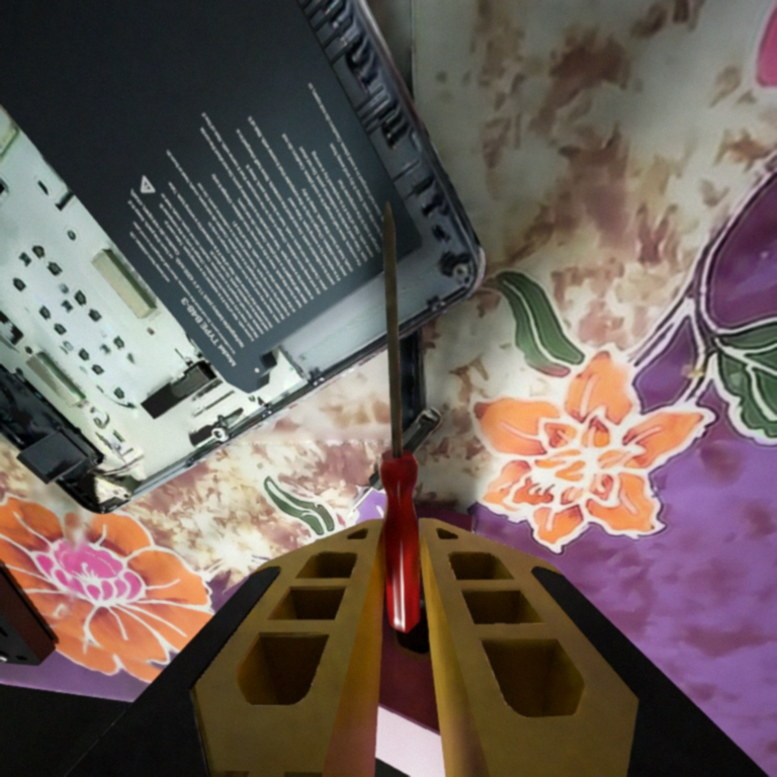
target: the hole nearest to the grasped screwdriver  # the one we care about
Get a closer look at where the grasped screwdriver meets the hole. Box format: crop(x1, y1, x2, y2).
crop(280, 480, 530, 730)
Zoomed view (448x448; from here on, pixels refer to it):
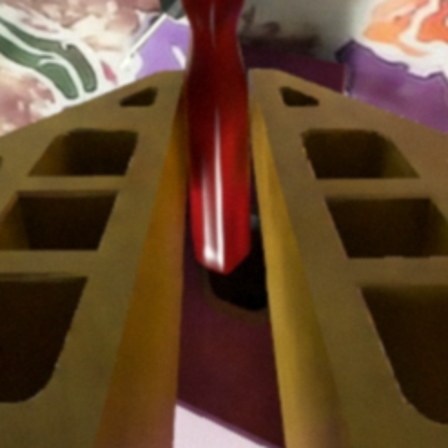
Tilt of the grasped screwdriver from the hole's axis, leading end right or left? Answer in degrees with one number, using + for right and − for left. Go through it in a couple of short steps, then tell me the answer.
Leading end at (221, 252)
30 mm back along its center line: (215, 112)
If it were straight, that would be at (211, 127)
The difference has a component of 4.7 px right
At about 6.17 px/mm, that's 4.7 / 6.17 = 0.8 mm
Its rear end leans asin(0.8 / 30) = 2° that way, so its leading end points left
=> -2
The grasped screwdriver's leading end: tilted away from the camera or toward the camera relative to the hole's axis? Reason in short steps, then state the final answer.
If it were straight, the grasped screwdriver would be seen about 31° from end-on
It's seen about 36° from end-on
Its rear end leans 36 - 31 = 5° away from the camera, so its leading end points toward the camera
=> toward
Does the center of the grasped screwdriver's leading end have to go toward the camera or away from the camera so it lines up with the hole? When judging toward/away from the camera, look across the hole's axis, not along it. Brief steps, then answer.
Leading end at (221, 252), hole at (246, 257)
Gap along the axis ≈ 7.0 mm
Pushed straight in, it lands at (223, 277)
Its miss has a component of 19.1 px toward the camera
Scale that way ≈ 6.17 px/mm
Offset = 19.1 / 6.17 = 3.1 mm
=> away
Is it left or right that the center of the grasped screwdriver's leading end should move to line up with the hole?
right
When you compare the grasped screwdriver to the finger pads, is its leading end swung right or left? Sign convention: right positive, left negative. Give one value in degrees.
0
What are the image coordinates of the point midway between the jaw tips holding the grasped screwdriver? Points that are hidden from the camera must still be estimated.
(215, 93)
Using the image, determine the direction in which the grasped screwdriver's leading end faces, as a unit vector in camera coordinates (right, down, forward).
[0.04, 0.97, 0.24]
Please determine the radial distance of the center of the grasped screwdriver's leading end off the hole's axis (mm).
5.4 mm
